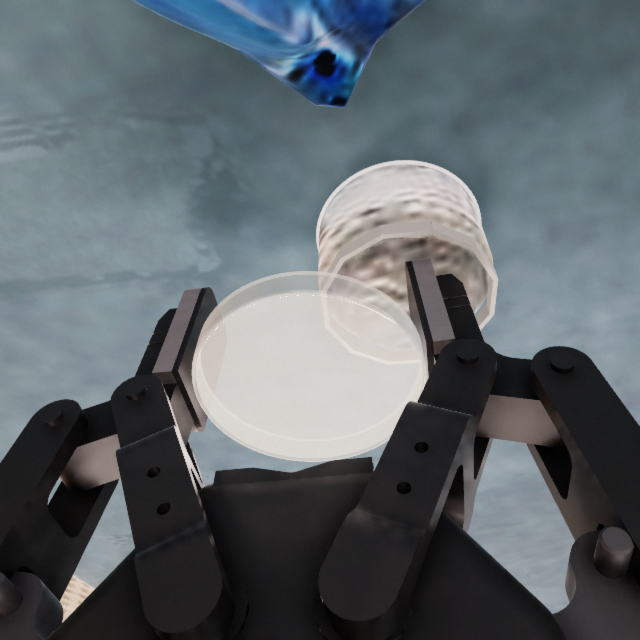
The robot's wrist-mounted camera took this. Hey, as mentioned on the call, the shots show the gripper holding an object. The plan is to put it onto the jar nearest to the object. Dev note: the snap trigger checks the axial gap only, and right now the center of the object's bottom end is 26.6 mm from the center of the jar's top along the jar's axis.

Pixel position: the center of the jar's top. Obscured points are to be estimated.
(408, 303)
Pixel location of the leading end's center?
(309, 366)
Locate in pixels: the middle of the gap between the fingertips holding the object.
(311, 303)
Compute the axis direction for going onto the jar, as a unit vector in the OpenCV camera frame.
[0.01, -0.67, 0.74]
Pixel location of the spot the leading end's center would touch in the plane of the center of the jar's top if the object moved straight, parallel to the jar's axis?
(311, 299)
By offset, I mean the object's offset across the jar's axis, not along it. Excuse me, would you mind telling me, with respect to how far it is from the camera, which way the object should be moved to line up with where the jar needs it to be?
Farther from the camera
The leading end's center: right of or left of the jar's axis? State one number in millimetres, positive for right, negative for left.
-28
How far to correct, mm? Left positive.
-28 mm
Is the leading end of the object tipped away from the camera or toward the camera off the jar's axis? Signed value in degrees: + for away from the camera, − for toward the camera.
5
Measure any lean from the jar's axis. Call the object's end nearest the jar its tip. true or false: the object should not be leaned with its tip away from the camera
true
